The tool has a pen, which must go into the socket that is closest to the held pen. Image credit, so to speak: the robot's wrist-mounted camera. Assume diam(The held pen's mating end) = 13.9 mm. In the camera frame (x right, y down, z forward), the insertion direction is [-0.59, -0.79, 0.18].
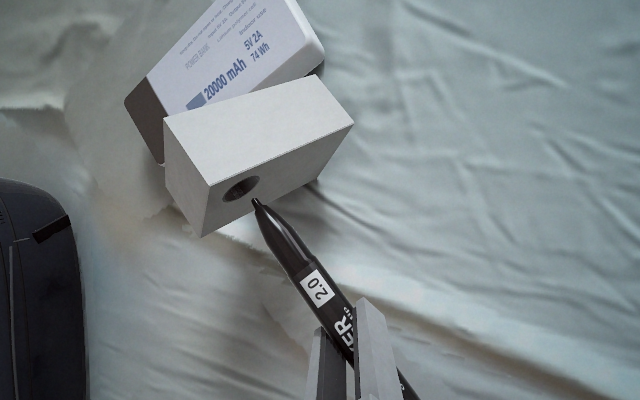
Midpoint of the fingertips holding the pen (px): (348, 325)
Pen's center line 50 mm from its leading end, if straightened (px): (317, 290)
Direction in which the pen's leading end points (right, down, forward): [-0.60, -0.78, 0.18]
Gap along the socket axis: 6.3 mm
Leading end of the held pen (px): (252, 197)
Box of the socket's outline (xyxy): [224, 177, 257, 201]
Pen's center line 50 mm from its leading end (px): (318, 289)
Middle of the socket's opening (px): (241, 189)
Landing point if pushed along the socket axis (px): (244, 187)

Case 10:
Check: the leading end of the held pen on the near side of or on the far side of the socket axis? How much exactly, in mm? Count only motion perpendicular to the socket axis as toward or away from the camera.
Near side, 0.2 mm

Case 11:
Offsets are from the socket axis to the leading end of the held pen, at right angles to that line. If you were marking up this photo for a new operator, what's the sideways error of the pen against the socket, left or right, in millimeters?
Right, 1.7 mm

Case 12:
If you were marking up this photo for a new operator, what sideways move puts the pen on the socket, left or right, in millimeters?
Left, 1.7 mm
